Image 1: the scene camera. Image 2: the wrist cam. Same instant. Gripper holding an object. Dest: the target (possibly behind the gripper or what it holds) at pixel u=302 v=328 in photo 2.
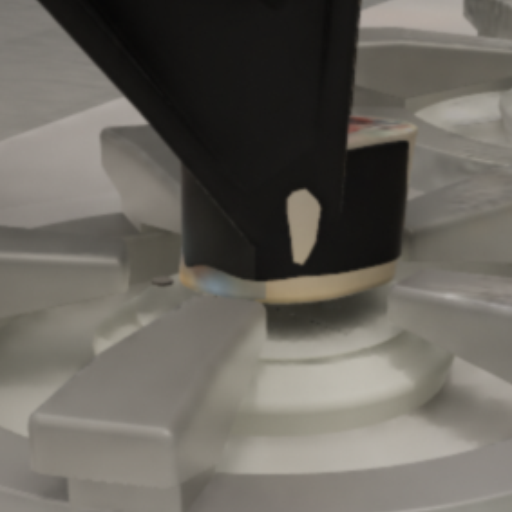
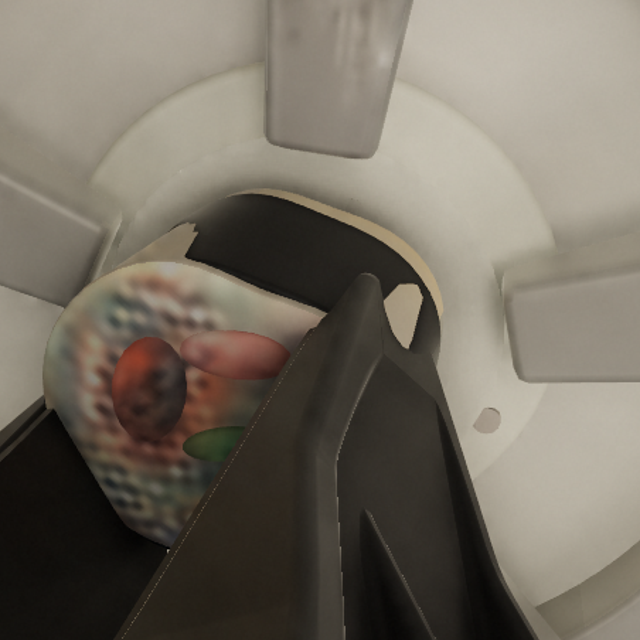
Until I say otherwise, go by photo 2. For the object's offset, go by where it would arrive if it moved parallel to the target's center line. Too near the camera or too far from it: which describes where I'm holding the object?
Too near the camera.
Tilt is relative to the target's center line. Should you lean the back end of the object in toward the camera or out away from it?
toward
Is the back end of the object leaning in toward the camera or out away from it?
away
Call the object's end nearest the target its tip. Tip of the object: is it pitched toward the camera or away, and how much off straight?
Toward, 7°
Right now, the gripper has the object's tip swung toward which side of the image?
Right
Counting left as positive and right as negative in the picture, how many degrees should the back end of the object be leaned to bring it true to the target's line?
-3°
